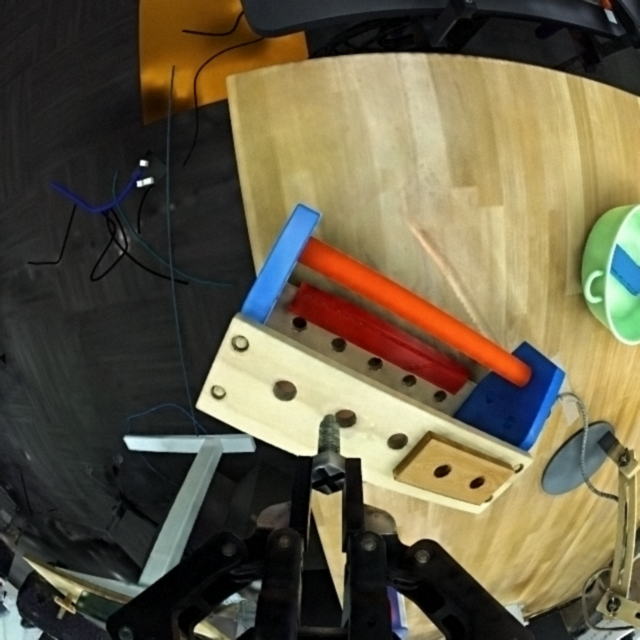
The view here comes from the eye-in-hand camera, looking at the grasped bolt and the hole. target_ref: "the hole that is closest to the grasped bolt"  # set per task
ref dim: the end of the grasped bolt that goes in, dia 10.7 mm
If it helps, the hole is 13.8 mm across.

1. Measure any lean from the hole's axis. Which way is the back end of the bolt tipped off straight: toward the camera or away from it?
The back end is tipped toward the camera.
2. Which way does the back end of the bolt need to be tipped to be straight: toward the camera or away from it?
The back end needs to be tipped away from the camera.
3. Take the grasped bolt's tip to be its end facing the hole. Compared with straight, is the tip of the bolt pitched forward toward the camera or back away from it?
The tip is pitched back away from the camera.
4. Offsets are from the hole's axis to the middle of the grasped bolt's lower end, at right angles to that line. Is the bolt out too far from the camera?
No
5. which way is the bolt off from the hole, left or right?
left
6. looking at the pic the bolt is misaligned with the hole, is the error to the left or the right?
to the left
